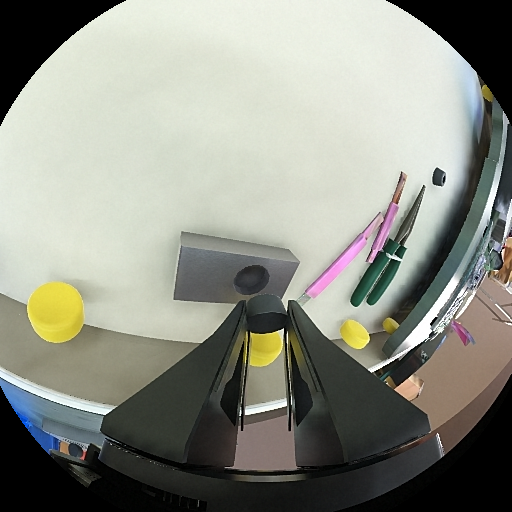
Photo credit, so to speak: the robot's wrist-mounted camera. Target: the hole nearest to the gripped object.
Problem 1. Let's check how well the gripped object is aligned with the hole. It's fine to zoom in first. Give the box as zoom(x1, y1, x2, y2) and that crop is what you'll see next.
zoom(200, 220, 300, 320)
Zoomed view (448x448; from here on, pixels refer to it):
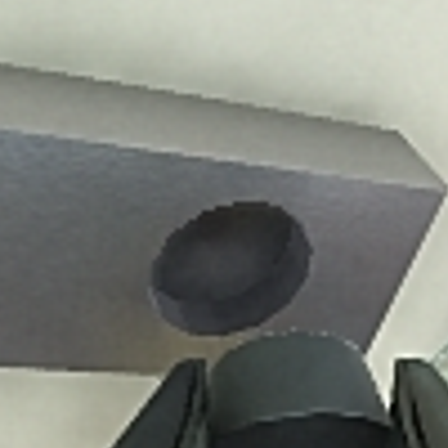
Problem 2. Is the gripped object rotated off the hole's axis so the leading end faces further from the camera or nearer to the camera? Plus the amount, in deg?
6 degrees nearer
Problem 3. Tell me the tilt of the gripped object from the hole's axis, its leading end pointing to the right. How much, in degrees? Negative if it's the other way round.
+16
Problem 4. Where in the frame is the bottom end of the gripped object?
[284, 373]
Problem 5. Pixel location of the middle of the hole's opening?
[232, 272]
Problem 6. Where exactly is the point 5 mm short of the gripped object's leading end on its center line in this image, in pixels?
[290, 411]
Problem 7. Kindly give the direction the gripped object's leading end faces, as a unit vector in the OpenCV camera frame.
[-0.09, -0.69, 0.72]
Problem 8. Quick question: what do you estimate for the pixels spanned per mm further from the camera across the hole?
5.7
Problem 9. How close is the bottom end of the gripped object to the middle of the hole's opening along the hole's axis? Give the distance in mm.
19.2 mm
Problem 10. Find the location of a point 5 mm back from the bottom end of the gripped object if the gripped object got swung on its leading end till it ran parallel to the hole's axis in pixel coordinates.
[300, 404]
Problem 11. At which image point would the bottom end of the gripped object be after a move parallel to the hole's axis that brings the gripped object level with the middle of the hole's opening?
[232, 270]
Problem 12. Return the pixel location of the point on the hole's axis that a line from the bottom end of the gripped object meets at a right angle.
[284, 375]
